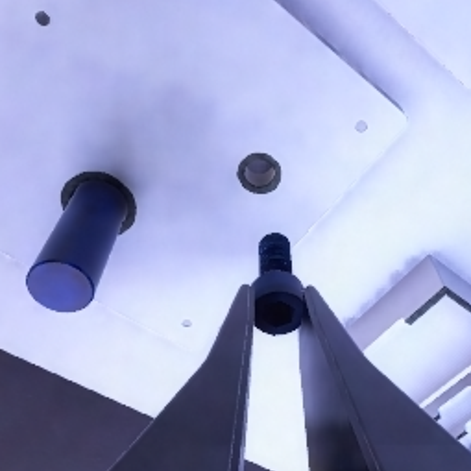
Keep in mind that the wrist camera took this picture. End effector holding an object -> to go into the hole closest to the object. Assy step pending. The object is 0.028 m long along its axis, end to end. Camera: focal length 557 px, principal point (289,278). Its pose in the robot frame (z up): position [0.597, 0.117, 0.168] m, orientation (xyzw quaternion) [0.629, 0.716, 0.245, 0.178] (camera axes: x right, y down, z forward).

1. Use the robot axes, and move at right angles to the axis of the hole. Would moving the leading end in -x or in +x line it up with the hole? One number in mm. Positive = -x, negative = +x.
5
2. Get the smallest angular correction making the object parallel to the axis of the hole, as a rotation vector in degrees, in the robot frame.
[0, -1, 0]
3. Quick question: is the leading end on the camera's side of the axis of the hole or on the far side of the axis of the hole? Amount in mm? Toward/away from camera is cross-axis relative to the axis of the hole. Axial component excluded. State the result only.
6 mm to the far side
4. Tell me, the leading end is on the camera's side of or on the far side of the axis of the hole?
Far side
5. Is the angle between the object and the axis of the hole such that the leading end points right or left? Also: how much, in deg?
0°
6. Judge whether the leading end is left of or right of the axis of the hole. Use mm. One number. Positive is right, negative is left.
3
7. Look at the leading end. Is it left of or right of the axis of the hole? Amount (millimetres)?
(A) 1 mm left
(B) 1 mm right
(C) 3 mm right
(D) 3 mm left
C
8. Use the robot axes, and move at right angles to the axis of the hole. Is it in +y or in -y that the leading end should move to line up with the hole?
-y
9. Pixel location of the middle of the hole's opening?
(259,174)
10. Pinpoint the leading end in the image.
(274,244)
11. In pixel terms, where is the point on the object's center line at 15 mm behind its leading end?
(276,279)
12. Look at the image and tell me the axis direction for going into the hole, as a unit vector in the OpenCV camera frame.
[-0.05, -0.57, 0.82]
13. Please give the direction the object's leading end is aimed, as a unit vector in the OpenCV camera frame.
[-0.05, -0.59, 0.81]
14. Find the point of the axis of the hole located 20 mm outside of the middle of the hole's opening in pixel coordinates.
(260,205)
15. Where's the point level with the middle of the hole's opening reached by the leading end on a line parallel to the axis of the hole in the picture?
(271,191)
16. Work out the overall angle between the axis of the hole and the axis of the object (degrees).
1
